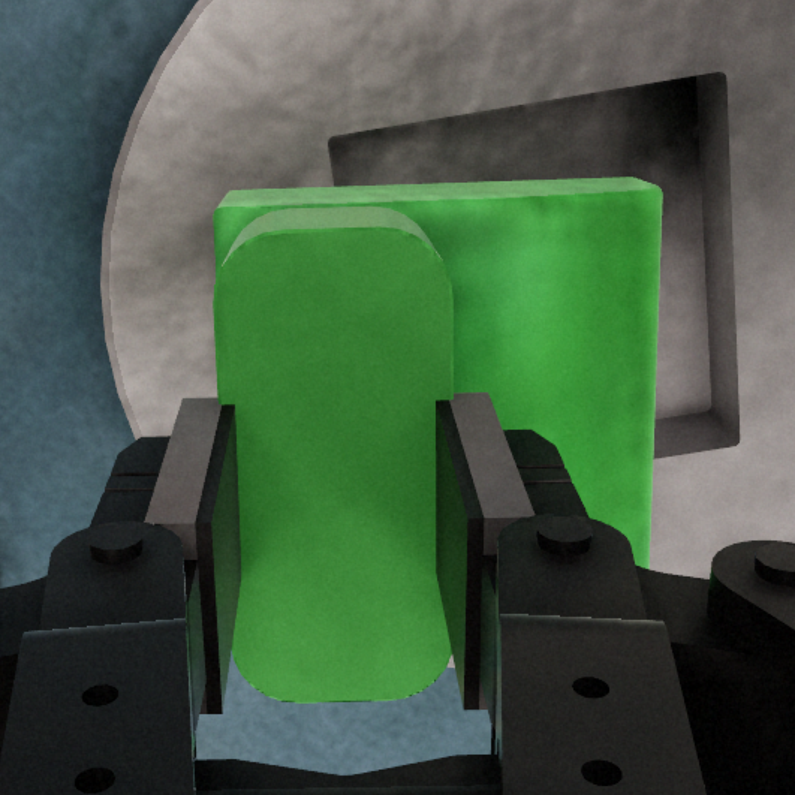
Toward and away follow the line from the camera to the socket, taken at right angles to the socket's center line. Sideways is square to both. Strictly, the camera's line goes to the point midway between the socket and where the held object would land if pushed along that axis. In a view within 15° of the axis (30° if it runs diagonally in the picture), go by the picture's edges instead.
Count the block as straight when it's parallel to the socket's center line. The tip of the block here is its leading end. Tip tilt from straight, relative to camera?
7.5° away from the camera.
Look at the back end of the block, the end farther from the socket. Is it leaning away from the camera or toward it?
Toward it
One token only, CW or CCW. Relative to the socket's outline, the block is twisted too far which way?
CW
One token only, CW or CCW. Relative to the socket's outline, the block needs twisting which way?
CCW
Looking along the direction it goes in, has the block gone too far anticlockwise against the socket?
No
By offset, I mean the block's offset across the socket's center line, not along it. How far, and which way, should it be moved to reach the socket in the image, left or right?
23 mm right
